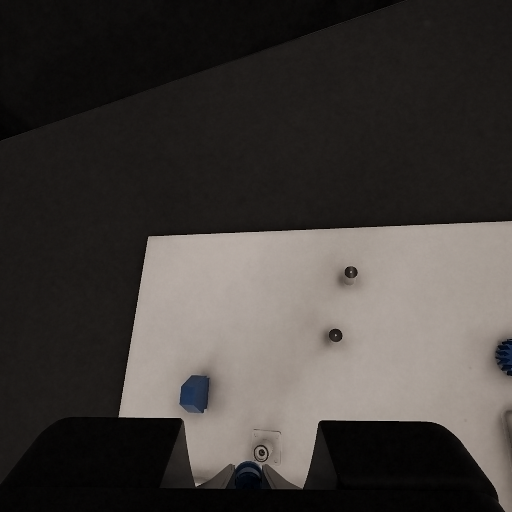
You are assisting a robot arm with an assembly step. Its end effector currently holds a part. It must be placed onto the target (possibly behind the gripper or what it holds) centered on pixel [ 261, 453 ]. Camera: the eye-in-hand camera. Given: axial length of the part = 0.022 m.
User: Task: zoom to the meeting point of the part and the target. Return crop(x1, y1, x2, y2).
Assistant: crop(180, 412, 280, 512)
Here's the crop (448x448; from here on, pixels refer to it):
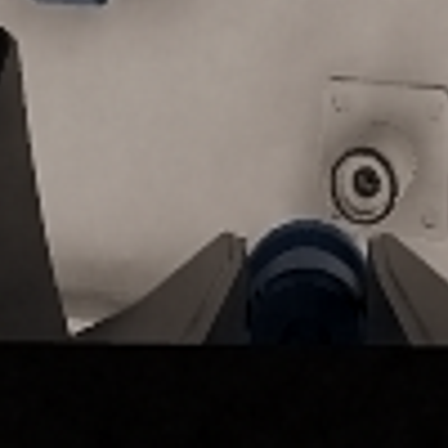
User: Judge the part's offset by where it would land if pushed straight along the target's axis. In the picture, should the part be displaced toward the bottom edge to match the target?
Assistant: No
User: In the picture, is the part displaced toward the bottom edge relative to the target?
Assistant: Yes
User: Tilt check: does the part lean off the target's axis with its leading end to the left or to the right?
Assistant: left
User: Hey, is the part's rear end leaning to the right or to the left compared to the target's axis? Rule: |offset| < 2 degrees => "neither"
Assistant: right
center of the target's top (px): [363, 186]
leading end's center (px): [306, 299]
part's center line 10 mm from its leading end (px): [305, 332]
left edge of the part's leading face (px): [235, 299]
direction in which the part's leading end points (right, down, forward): [-0.01, 0.34, 0.94]
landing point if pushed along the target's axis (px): [362, 221]
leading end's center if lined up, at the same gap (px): [307, 257]
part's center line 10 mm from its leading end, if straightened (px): [282, 332]
